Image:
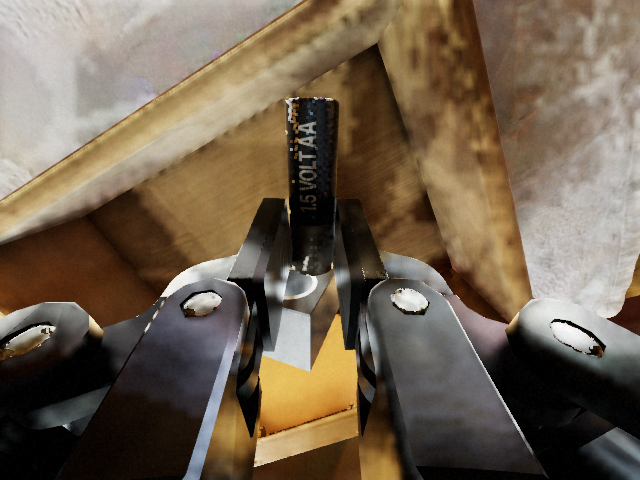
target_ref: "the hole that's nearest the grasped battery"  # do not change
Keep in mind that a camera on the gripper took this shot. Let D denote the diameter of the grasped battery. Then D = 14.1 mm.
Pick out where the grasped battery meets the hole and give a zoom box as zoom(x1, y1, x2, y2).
zoom(160, 50, 450, 340)
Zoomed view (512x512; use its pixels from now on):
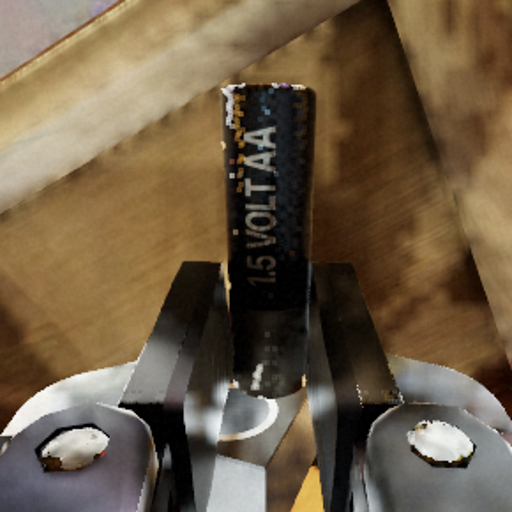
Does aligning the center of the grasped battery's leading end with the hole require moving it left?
Yes
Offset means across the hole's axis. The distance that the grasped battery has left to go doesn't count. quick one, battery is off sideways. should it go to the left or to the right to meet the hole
to the left
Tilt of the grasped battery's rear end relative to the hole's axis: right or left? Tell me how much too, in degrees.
0°
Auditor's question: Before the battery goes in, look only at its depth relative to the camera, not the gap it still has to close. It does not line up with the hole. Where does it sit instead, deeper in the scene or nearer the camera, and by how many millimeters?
Deeper in the scene, 4 mm
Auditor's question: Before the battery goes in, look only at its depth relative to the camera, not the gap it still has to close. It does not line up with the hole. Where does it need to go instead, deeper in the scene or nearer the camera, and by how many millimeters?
Nearer the camera, 4 mm
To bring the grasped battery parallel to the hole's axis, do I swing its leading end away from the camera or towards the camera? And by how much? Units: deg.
Away, 1°
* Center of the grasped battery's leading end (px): (269, 385)
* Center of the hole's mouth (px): (230, 409)
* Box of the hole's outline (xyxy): [189, 387, 269, 434]
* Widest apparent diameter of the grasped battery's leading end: 70 px
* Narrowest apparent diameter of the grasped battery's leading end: 37 px
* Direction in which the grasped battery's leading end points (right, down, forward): [-0.01, 0.91, 0.42]
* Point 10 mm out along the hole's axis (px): (228, 362)
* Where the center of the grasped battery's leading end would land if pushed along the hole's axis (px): (269, 396)
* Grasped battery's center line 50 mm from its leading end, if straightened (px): (271, 90)
